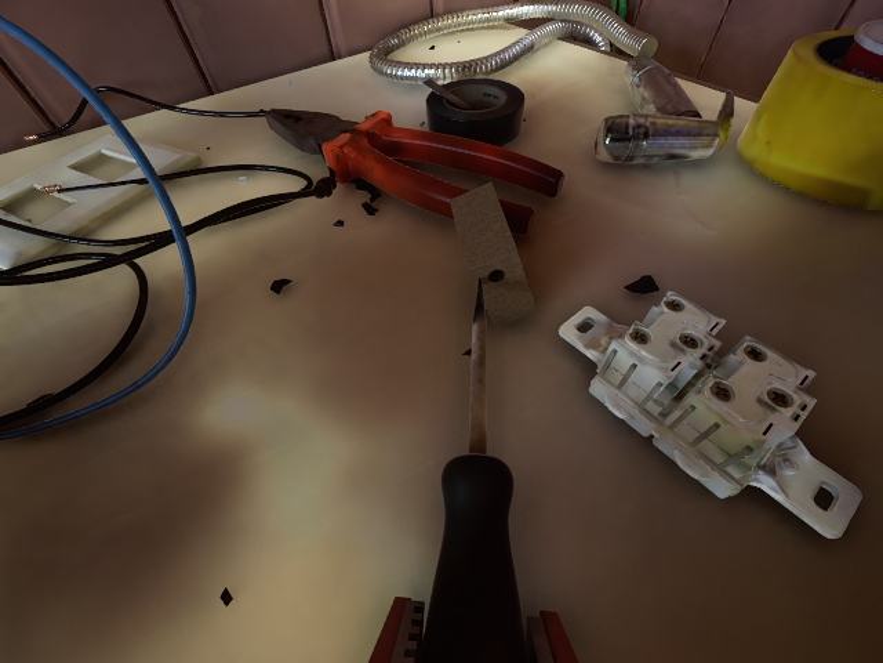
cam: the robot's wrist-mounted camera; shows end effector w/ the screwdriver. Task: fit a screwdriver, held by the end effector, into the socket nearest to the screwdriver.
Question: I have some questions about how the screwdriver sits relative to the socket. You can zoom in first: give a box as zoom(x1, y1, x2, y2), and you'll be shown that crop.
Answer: zoom(390, 220, 530, 360)
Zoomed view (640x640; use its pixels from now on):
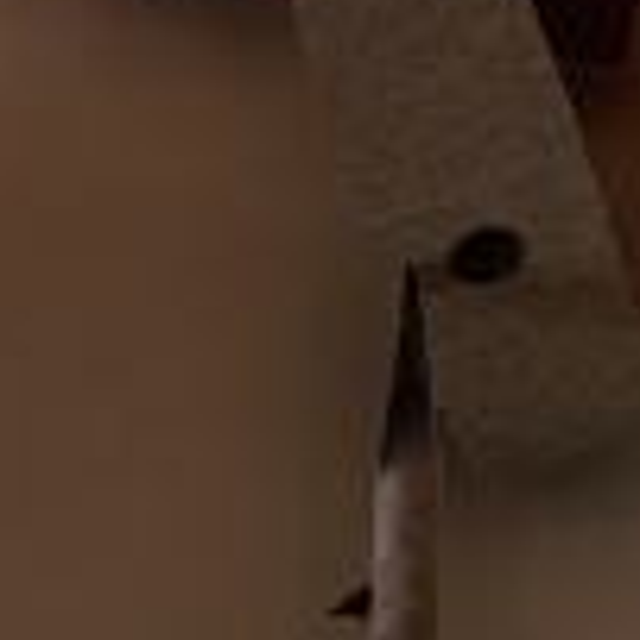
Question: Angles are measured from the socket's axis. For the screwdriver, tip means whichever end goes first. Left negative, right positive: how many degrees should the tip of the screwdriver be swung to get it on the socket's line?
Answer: -12°
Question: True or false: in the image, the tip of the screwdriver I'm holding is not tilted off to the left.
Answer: True
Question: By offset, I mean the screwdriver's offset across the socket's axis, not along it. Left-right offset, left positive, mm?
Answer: 5.9 mm
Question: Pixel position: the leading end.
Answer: (412, 276)
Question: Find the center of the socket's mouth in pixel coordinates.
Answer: (486, 256)
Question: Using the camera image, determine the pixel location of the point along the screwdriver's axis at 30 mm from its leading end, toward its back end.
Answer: (407, 603)
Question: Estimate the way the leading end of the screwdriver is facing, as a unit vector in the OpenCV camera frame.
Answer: [0.07, -0.81, 0.58]
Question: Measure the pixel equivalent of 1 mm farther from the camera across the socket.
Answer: 8.9
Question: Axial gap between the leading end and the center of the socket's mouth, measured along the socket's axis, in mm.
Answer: 0.7 mm
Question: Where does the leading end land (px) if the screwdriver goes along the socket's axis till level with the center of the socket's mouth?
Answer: (410, 270)
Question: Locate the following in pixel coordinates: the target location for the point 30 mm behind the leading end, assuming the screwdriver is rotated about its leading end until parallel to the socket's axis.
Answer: (497, 590)
